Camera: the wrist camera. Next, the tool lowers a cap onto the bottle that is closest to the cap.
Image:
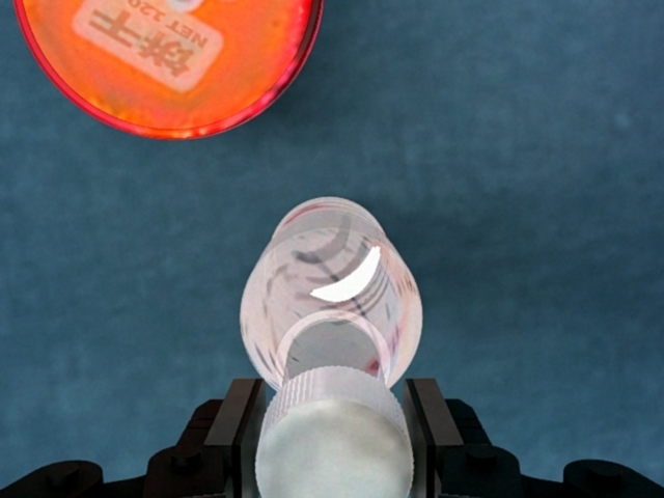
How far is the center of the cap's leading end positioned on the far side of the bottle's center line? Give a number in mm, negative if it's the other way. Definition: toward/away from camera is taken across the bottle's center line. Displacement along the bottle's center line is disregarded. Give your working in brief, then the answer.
Leading end at [334, 434], bottle at [333, 366]
Gap along the axis ≈ 34.0 mm
Pushed straight on, it lands at [332, 381]
Its miss has a component of 14.4 px farther from the camera
Scale that way ≈ 3.48 px/mm
Offset = 14.4 / 3.48 = 4.1 mm
Answer: 4.1
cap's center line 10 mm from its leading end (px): [334, 454]
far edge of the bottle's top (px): [335, 422]
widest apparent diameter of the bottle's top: 117 px
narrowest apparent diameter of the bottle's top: 111 px
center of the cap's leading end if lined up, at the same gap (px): [334, 416]
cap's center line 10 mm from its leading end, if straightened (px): [335, 454]
